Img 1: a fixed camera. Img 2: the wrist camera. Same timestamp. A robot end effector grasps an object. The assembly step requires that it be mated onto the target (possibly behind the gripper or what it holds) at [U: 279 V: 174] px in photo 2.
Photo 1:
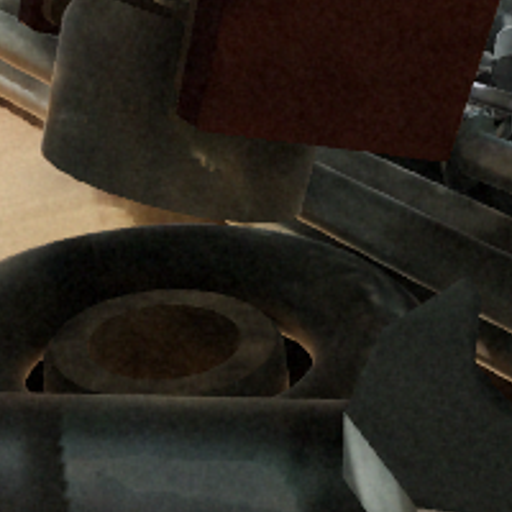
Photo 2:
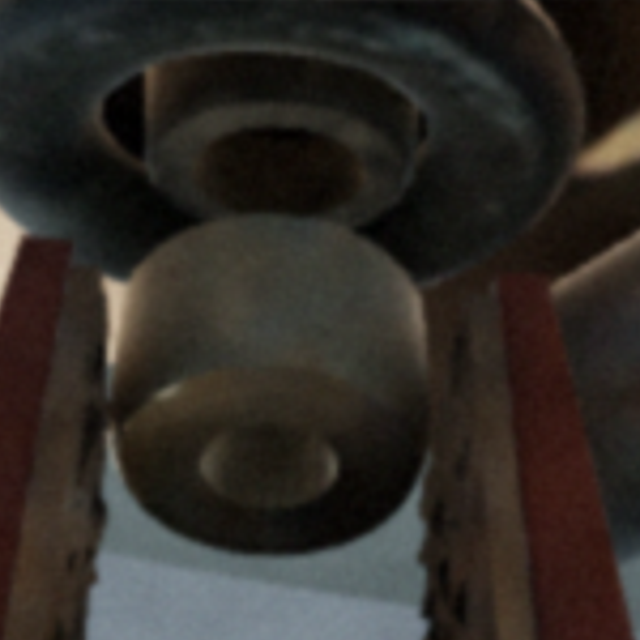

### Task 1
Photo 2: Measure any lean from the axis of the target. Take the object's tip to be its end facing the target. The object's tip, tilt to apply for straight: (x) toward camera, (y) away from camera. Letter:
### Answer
x
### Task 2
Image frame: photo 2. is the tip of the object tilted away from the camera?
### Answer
yes
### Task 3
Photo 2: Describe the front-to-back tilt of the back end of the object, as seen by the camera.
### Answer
Leaning toward the camera
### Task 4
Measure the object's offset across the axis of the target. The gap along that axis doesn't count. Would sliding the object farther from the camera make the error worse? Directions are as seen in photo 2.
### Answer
No
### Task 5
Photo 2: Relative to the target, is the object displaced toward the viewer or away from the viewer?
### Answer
Toward the viewer
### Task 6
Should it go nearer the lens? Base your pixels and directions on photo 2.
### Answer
No
